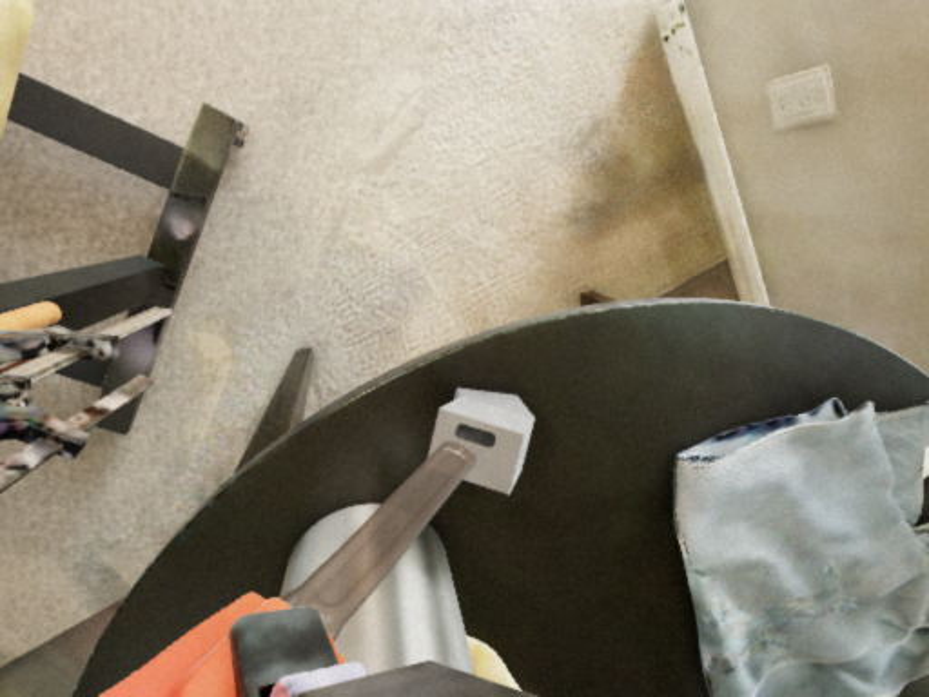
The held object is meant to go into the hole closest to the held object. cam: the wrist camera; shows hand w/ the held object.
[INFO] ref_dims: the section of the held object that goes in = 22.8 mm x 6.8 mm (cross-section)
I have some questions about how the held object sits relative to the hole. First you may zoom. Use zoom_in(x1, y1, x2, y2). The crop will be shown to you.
zoom_in(380, 390, 570, 580)
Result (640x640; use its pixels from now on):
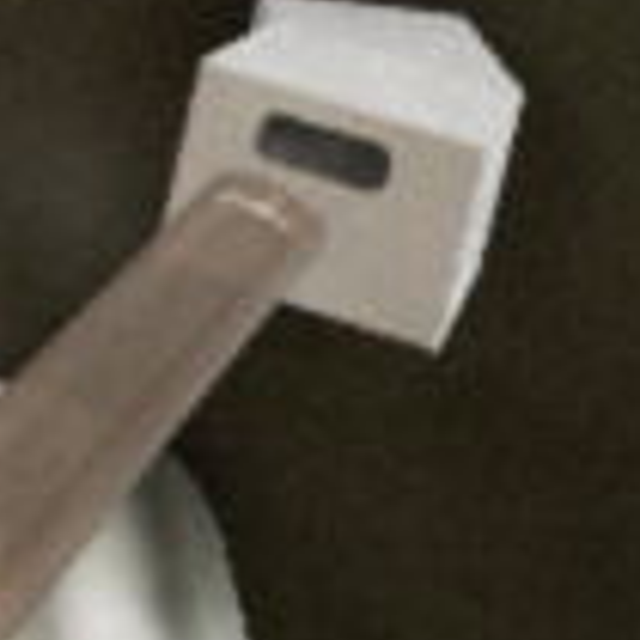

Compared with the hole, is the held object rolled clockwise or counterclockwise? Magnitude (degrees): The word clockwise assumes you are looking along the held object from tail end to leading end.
13° clockwise

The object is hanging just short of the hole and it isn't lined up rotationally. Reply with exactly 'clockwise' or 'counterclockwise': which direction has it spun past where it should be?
clockwise

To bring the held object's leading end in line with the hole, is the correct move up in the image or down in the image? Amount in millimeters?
9 mm up

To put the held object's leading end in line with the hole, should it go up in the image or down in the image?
up

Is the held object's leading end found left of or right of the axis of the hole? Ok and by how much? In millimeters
7 mm left

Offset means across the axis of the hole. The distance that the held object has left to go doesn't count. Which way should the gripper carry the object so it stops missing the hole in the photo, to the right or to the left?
It should carry it to the right.

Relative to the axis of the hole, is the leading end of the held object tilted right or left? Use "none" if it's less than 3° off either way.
none

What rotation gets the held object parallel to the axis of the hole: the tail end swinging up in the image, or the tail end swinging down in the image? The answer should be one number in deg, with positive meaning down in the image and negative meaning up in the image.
-1
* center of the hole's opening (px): [322, 152]
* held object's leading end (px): [281, 202]
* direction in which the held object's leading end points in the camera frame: [0.25, -0.07, 0.97]
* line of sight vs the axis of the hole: 19°

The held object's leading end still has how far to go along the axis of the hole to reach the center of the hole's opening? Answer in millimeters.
Unclear from this far: about 0 to 10 mm. A closer look would settle it.
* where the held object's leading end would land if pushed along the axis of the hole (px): [283, 199]
